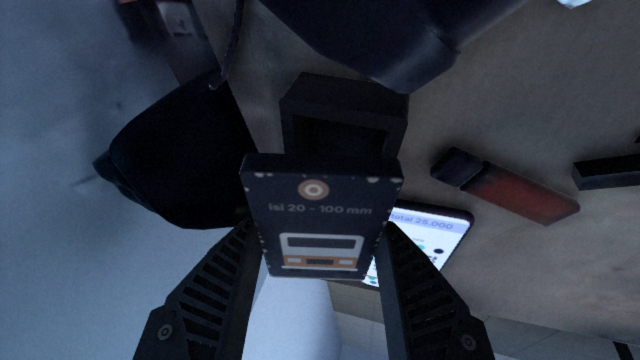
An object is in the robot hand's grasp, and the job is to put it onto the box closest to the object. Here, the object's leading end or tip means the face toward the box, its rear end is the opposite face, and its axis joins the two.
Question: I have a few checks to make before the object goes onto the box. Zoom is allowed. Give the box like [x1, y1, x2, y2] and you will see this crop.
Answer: [210, 50, 520, 360]
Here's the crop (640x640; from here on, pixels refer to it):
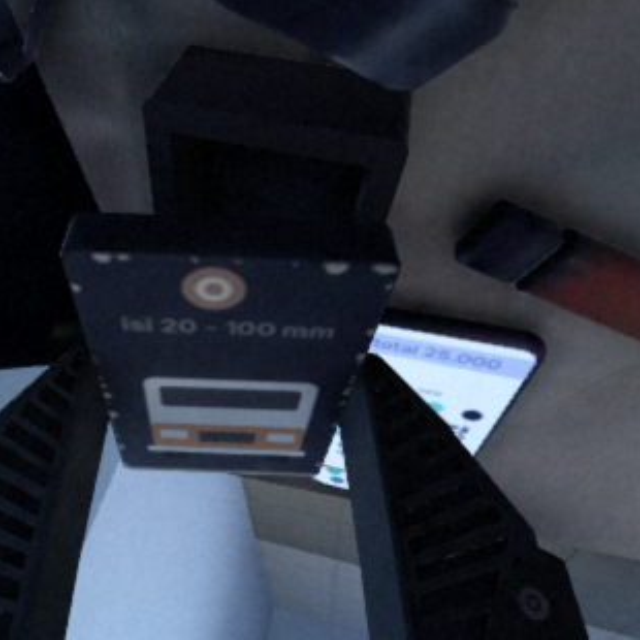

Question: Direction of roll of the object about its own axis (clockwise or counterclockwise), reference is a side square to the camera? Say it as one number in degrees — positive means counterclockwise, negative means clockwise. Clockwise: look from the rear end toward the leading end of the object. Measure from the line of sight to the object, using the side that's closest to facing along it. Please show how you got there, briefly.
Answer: Across its leading end, its midline runs from (106,356) to (345,365)
Square to the camera, that would run from (106,356) to (345,365)
So it's rolled about 0°
=> 0

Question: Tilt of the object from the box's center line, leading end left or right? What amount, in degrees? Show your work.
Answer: Leading end at (225,360)
10 mm back along its center line: (224,397)
If it were straight, that would be at (214,396)
The difference has a component of 10.1 px right
At about 4.26 px/mm, that's 10.1 / 4.26 = 2.4 mm
Its rear end leans asin(2.4 / 10) = 14° that way, so its leading end points left
=> left, 14 deg

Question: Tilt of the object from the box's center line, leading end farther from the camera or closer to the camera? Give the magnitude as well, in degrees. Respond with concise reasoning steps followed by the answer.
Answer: If it were straight, the object would be seen about 59° from end-on
It's seen about 57° from end-on
Its rear end leans 59 - 57 = 2° closer to the camera, so its leading end points farther from the camera
=> farther, 2 deg

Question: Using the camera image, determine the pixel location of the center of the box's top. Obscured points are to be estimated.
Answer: (256,267)

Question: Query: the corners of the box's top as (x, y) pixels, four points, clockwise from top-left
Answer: (139,95), (414,142), (333,380), (166,339)

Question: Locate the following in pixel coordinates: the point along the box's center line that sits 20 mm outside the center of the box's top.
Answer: (238,323)

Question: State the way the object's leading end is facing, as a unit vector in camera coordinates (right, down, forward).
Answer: [0.03, -0.73, 0.68]

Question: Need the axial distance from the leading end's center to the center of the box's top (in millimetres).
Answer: 30.2 mm

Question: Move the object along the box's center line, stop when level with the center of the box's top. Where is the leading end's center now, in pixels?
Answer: (254,273)
